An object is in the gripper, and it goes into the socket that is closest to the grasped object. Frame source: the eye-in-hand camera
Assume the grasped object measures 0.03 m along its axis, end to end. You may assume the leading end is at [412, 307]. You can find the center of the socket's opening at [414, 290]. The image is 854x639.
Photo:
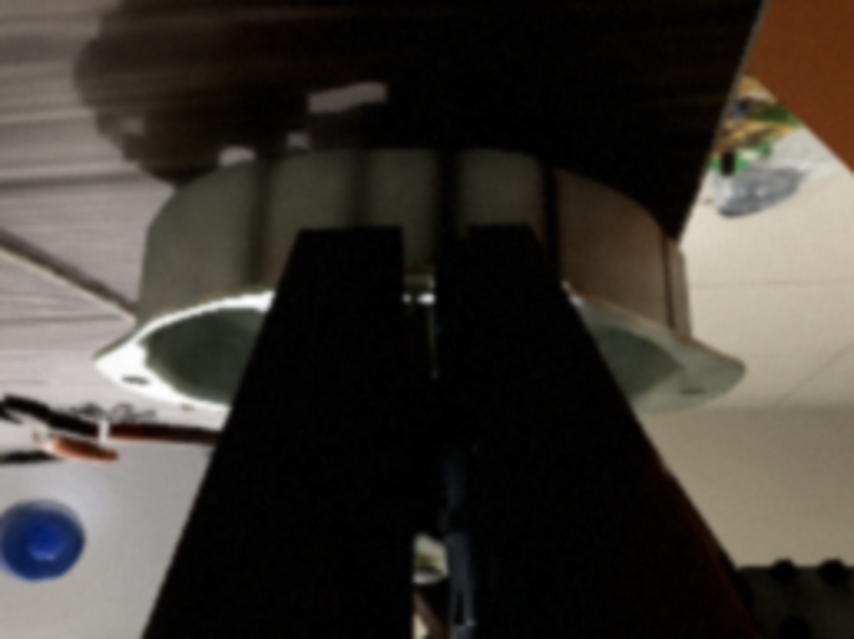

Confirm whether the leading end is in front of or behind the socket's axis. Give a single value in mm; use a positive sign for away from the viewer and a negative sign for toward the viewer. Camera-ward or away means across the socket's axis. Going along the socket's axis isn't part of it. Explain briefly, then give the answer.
Leading end at [412, 307], socket at [414, 290]
Gap along the axis ≈ 1.9 mm
Pushed straight in, it lands at [413, 290]
Its miss has a component of 0.1 px toward the viewer
Scale that way ≈ 3.06 px/mm
Offset = 0.1 / 3.06 = 0.0 mm
Answer: 0.0

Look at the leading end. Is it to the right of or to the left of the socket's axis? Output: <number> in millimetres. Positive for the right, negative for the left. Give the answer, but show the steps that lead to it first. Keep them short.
Leading end at [412, 307], socket at [414, 290]
Gap along the axis ≈ 1.9 mm
Pushed straight in, it lands at [413, 290]
Its miss has a component of 1.0 px to the left
Scale that way ≈ 9.12 px/mm
Offset = 1.0 / 9.12 = 0.1 mm
Answer: -0.1

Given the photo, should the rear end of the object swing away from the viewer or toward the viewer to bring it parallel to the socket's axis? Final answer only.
Away

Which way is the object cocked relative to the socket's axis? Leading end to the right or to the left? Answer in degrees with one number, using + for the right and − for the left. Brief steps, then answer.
Leading end at [412, 307]
30 mm back along its center line: [421, 572]
If it were straight, that would be at [406, 589]
The difference has a component of 14.2 px to the right
At about 10.5 px/mm, that's 14.2 / 10.5 = 1.4 mm
Its rear end leans asin(1.4 / 30) = 3° that way, so its leading end points to the left
Answer: -3

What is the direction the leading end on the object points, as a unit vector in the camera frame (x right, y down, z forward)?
[-0.02, -0.85, 0.53]

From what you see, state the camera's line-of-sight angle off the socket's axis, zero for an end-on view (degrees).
71°

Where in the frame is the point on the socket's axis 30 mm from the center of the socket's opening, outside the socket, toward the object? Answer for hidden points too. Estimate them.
[407, 570]

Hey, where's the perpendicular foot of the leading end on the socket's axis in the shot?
[413, 307]
